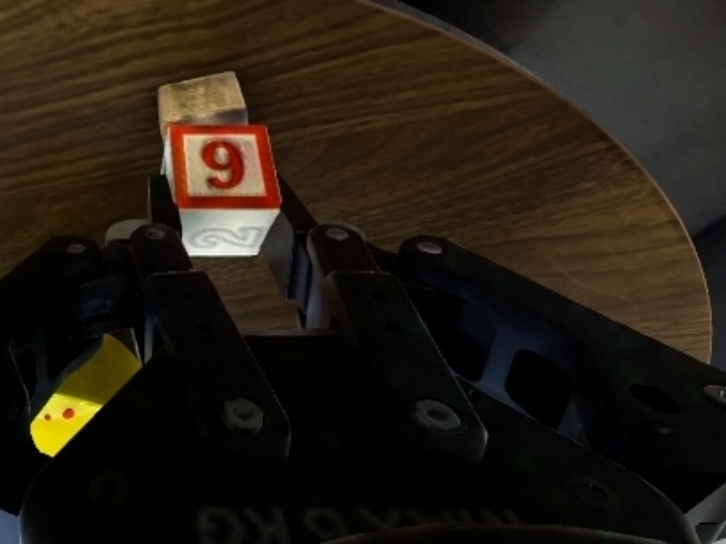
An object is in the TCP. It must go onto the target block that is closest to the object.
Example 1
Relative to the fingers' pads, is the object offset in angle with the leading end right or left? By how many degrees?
0 deg

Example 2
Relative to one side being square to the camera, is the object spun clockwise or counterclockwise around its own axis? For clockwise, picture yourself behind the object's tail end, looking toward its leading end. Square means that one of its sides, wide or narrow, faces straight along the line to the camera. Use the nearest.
Clockwise

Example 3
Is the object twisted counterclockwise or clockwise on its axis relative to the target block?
Clockwise

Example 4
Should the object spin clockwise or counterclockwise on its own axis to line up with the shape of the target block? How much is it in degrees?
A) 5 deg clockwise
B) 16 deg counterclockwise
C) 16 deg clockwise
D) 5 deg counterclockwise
B

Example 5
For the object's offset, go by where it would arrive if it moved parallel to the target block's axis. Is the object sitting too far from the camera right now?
No

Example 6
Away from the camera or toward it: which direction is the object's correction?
Away from the camera.

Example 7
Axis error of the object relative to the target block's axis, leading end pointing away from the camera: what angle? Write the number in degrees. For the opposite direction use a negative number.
-21

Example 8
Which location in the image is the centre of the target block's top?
(208, 151)

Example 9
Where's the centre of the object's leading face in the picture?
(209, 152)

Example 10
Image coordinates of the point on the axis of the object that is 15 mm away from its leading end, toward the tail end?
(213, 192)

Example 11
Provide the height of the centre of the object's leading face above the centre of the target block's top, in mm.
7

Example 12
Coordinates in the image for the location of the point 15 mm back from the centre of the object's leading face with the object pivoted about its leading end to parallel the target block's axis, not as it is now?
(214, 180)

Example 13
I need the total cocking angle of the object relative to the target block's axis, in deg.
21
